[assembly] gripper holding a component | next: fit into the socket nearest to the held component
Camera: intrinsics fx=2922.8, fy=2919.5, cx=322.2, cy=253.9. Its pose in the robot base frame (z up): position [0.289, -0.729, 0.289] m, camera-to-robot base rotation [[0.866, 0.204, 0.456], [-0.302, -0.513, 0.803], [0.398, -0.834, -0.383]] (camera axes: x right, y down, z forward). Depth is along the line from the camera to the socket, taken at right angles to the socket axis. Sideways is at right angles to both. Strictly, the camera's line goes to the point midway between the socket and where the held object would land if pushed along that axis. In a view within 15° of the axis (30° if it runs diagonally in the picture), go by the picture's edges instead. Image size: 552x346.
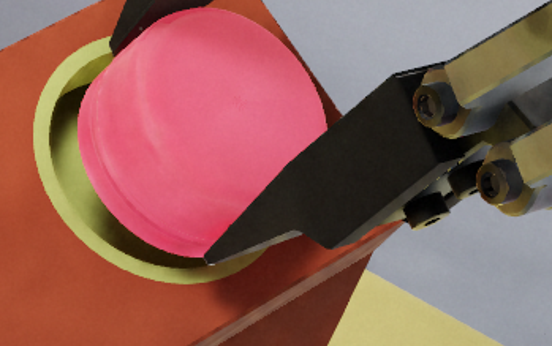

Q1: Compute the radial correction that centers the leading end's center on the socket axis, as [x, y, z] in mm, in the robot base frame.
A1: [0.4, 1.9, 1.4]
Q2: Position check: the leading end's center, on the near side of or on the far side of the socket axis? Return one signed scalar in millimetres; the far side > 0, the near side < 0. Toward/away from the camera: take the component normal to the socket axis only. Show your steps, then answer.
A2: Leading end at [173, 157], socket at [164, 156]
Gap along the axis ≈ 4.5 mm
Pushed straight in, it lands at [161, 170]
Its miss has a component of 12.4 px to the near side
Scale that way ≈ 5.74 px/mm
Offset = 12.4 / 5.74 = 2.2 mm
=> -2.2
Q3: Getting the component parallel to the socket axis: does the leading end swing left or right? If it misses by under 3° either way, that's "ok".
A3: right
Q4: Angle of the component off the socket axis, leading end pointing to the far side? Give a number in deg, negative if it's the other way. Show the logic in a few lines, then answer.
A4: If it were straight, the component would be seen about 34° from end-on
It's seen about 42° from end-on
Its rear end leans 42 - 34 = 8° to the far side, so its leading end points to the near side
=> -8
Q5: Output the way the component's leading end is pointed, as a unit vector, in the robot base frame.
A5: [-0.05, 0.54, -0.84]
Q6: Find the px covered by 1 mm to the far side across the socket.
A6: 5.7
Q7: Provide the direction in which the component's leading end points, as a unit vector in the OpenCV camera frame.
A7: [-0.54, 0.41, 0.73]
